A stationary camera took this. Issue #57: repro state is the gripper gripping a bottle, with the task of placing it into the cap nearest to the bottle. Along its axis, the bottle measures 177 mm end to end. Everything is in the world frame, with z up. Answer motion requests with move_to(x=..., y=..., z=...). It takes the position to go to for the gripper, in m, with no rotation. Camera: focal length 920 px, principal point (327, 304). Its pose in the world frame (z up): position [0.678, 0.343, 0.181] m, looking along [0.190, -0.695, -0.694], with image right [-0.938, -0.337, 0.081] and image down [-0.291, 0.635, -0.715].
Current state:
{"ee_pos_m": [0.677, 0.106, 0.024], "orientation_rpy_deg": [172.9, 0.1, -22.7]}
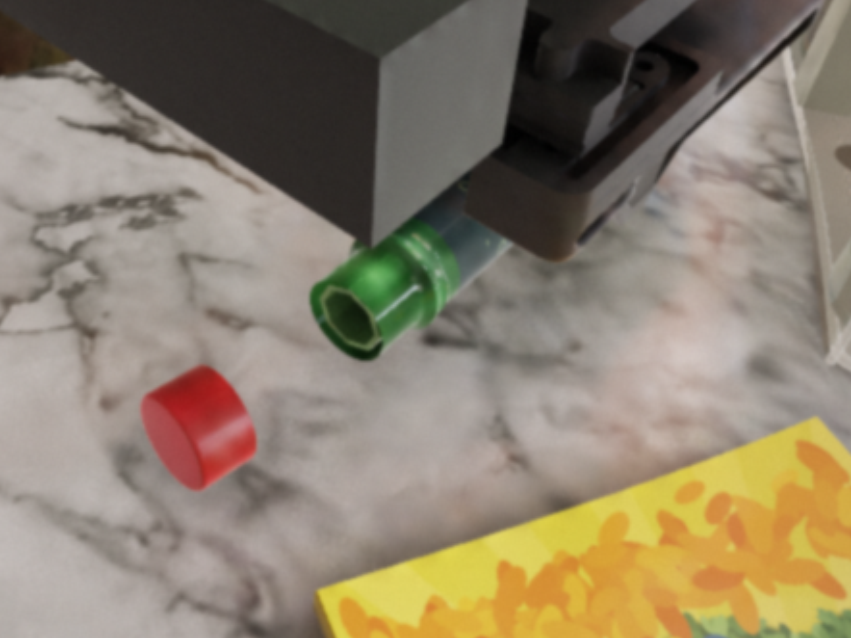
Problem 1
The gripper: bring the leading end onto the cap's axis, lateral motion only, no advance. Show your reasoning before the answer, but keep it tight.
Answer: Now at [0.677, 0.106, 0.024]
Move by [0.000, 0.000, -0.006]
x: 0.677 + 0.000 = 0.677
y: 0.106 + 0.000 = 0.106
z: 0.024 - 0.006 = 0.018
So: move_to(x=0.677, y=0.106, z=0.018)
